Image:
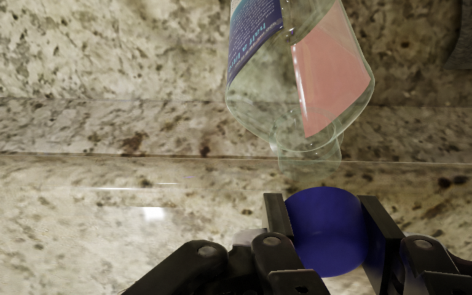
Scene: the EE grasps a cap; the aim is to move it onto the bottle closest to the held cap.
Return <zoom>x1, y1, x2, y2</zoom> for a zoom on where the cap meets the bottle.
<zoom>200, 95, 400, 295</zoom>
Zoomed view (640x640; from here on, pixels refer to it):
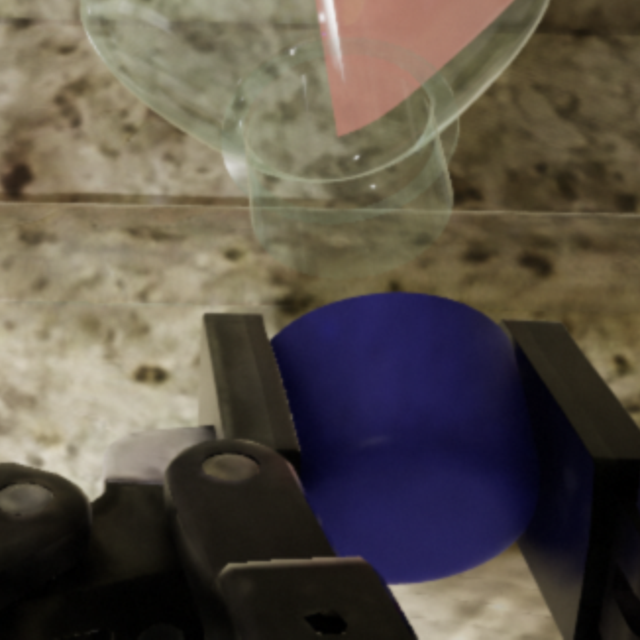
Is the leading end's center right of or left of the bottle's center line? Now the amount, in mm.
0.3 mm right
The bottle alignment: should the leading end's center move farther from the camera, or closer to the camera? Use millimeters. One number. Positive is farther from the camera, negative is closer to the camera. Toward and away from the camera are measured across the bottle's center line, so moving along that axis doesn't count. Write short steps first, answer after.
Leading end at (381, 378), bottle at (351, 209)
Gap along the axis ≈ 21.1 mm
Pushed straight on, it lands at (361, 252)
Its miss has a component of 44.5 px farther from the camera
Scale that way ≈ 5.55 px/mm
Offset = 44.5 / 5.55 = 8.0 mm
Final answer: -8.0
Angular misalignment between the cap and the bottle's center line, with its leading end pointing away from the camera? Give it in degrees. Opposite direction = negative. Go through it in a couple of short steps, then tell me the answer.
Leading end at (381, 378)
20 mm back along its center line: (405, 524)
If it were straight, that would be at (405, 522)
The difference has a component of 2.0 px farther from the camera
At about 5.31 px/mm, that's 2.0 / 5.31 = 0.4 mm
Its rear end leans asin(0.4 / 20) = 1° that way, so its leading end points closer to the camera
Final answer: -1
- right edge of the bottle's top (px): (454, 192)
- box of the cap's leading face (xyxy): [250, 289, 515, 456]
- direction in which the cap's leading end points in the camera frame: [0.01, -0.68, 0.73]
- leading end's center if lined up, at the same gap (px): (371, 334)
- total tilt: 1°
